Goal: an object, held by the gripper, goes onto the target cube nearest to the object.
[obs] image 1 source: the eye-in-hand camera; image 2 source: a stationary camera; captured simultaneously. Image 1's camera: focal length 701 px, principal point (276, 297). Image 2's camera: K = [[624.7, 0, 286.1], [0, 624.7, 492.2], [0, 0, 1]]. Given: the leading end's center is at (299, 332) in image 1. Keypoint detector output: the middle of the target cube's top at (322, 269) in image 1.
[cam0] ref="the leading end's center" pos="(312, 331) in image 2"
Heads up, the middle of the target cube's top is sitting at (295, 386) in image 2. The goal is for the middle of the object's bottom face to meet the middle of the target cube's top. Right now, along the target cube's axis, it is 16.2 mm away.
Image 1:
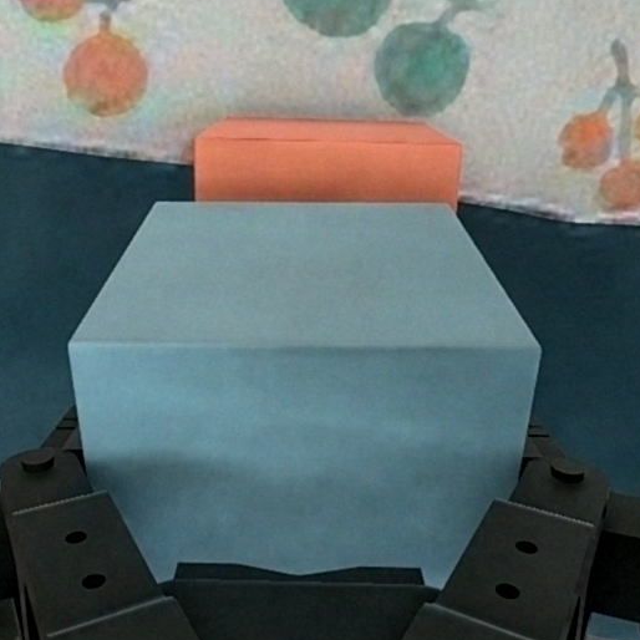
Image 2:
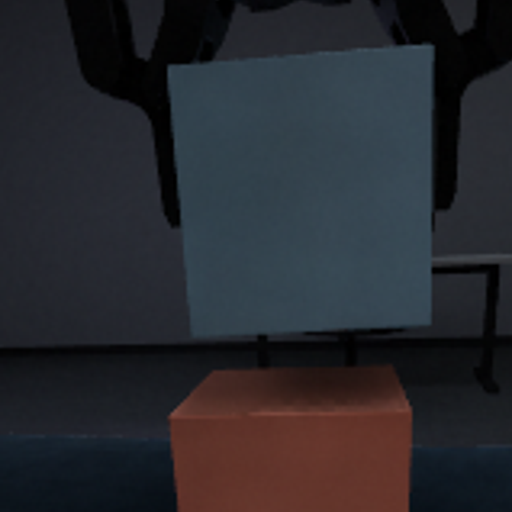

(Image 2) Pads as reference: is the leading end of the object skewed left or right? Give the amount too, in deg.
0°
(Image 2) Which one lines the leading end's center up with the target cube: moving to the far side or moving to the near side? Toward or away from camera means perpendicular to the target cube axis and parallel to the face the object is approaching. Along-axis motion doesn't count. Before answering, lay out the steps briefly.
Image 2: leading end at (312, 331), target cube at (295, 386)
Image 1: leading end at (299, 332), target cube at (322, 269)
Let g be the gap along the axis, d the offset away from image 2's camera, and s the offset to the right in image 2
s ≈ 6.3 mm
In image 2 it looks 18.4 mm out along the axis: 0.98 g + 0.21 d = 18.4
In image 1 it looks 15.7 mm out along the axis: 0.28 g + 0.96 d - 0.04 s = 15.7
Solving: g = 16.2 mm, d = 11.9 mm
=> Near side
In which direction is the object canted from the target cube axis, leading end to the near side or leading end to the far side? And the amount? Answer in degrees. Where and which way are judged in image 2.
Near side, 7°
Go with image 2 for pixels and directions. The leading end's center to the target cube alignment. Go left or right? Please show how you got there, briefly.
Leading end at (312, 331), target cube at (295, 386)
Gap along the axis ≈ 16.2 mm
Pushed straight on, it lands at (313, 378)
Its miss has a component of 18.4 px right
Scale that way ≈ 2.92 px/mm
Offset = 18.4 / 2.92 = 6.3 mm
=> Left
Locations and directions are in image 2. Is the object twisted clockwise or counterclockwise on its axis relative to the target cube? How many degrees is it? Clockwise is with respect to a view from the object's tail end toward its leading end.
Counterclockwise, 1°
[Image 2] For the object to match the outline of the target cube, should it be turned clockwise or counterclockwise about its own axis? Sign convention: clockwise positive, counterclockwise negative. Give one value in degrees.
1
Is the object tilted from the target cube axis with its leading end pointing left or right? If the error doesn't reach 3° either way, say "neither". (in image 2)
neither
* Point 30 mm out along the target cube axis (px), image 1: (324, 305)
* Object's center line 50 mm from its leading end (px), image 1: (298, 455)
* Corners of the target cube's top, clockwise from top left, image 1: (192, 135), (466, 143), (439, 391), (195, 381)
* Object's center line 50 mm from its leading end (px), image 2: (306, 171)
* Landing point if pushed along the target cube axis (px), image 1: (300, 311)
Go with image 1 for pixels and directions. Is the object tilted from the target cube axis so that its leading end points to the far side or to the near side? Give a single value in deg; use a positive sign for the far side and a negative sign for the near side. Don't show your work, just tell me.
-7
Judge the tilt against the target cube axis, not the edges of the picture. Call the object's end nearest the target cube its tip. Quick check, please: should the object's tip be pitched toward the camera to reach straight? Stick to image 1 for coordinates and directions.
No
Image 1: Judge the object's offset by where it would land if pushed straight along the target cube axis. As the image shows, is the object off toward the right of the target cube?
No
